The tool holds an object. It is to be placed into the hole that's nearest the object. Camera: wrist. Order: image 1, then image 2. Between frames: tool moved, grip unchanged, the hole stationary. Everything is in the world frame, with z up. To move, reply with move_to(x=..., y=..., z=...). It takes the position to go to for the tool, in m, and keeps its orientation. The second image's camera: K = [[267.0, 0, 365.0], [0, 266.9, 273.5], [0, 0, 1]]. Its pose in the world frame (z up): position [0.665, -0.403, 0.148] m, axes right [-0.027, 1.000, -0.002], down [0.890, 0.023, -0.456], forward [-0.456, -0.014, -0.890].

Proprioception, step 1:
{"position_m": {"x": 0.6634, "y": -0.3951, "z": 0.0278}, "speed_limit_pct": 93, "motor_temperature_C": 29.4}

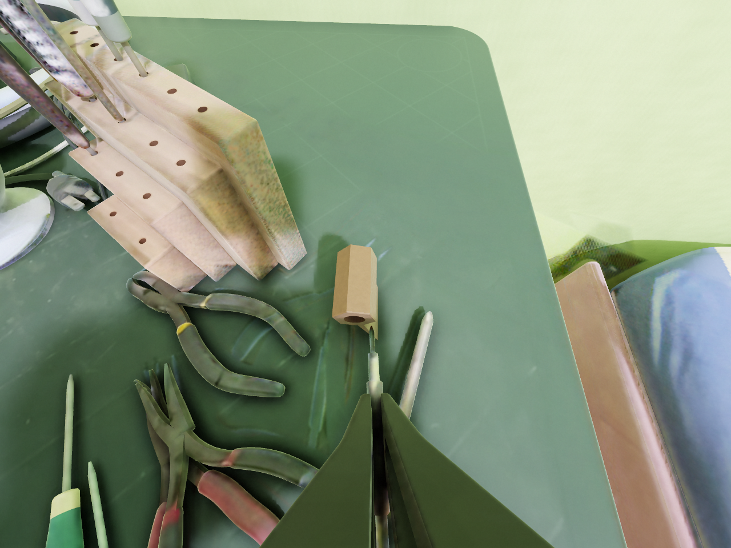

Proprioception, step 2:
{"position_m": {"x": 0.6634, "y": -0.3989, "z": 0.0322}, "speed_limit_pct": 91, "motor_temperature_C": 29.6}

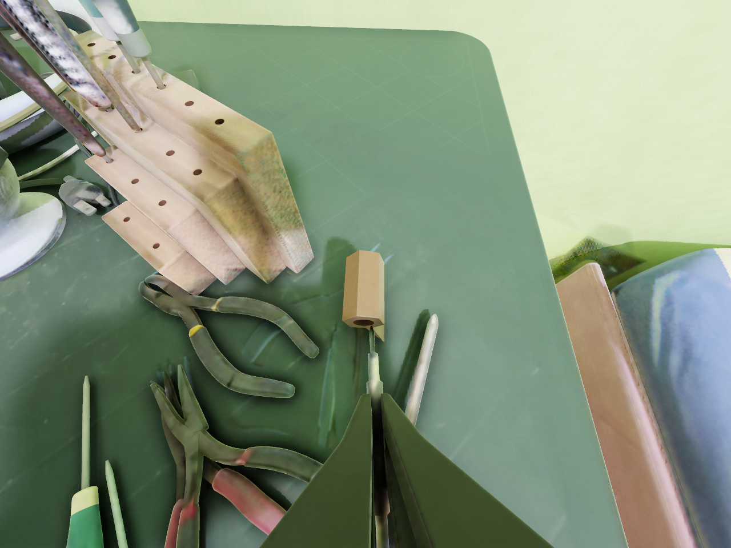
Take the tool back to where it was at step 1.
move_to(x=0.6634, y=-0.3951, z=0.0278)
